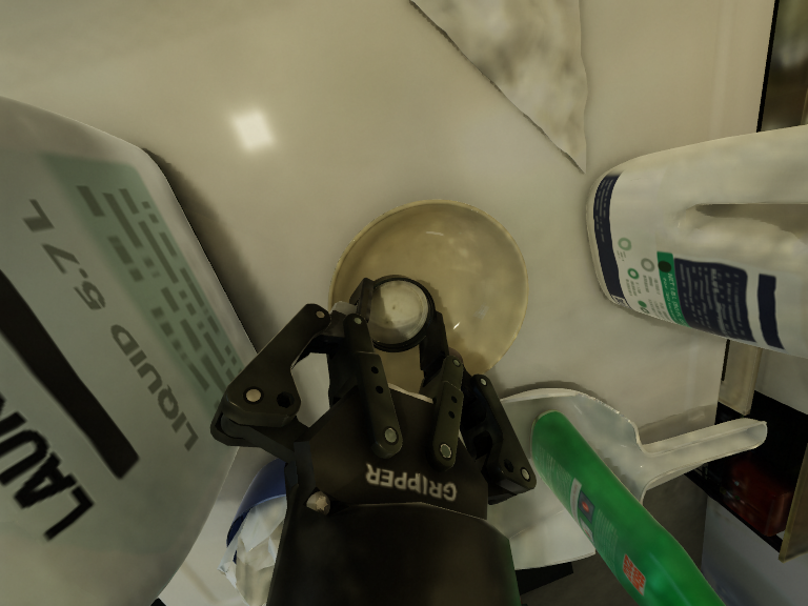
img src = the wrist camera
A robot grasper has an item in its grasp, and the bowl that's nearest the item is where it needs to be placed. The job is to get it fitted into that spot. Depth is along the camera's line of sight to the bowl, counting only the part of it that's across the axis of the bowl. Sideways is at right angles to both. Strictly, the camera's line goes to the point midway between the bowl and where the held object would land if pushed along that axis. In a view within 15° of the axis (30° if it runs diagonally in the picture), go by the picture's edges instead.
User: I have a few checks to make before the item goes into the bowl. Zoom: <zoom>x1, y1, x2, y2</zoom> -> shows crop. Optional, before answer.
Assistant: <zoom>150, 10, 650, 510</zoom>
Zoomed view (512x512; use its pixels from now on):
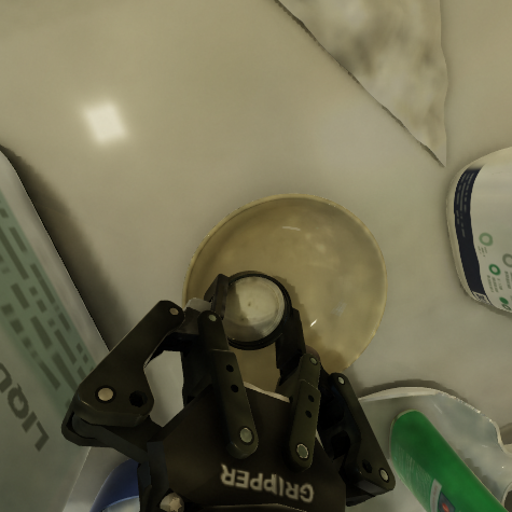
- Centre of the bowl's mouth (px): (289, 304)
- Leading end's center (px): (249, 307)
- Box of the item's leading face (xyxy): [210, 270, 285, 342]
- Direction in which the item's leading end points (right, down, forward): [-0.24, -0.26, 0.94]
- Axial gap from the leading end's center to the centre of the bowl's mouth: 5 mm
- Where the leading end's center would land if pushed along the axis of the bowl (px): (248, 305)
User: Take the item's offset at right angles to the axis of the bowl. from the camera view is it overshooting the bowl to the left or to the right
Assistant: to the left
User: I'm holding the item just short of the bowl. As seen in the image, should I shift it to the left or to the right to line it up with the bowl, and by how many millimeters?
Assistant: To the right, 24 mm
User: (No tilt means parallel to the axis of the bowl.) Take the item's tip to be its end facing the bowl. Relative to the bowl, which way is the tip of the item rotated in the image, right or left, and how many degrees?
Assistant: Left, 5 degrees
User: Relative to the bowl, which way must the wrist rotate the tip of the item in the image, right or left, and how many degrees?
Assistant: Right, 5 degrees
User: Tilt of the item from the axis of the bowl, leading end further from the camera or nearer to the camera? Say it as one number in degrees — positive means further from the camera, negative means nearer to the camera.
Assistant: 1
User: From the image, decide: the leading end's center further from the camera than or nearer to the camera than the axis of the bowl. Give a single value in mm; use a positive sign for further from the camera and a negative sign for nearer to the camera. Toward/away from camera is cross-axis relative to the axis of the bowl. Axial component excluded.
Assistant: -15
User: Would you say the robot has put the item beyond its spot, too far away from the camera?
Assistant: No
